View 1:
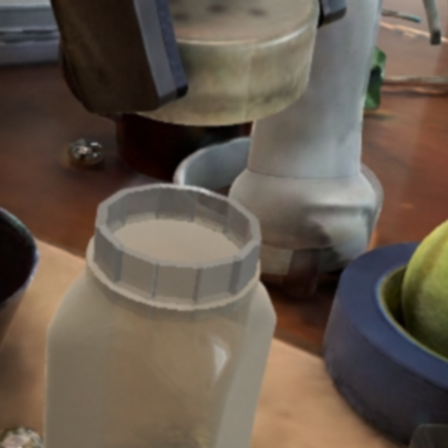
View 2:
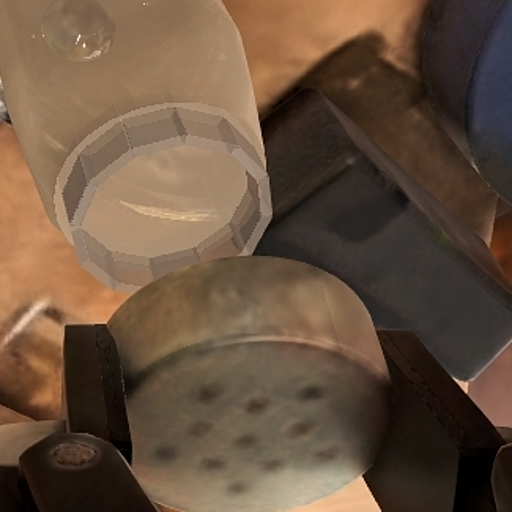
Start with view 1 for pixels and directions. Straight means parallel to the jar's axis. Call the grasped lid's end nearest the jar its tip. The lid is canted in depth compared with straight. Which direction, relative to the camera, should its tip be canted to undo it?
Toward the camera

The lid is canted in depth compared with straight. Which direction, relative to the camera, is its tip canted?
Away from the camera

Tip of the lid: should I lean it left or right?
Left.

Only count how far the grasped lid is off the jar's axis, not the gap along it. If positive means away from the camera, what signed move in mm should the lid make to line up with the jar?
-1.7 mm
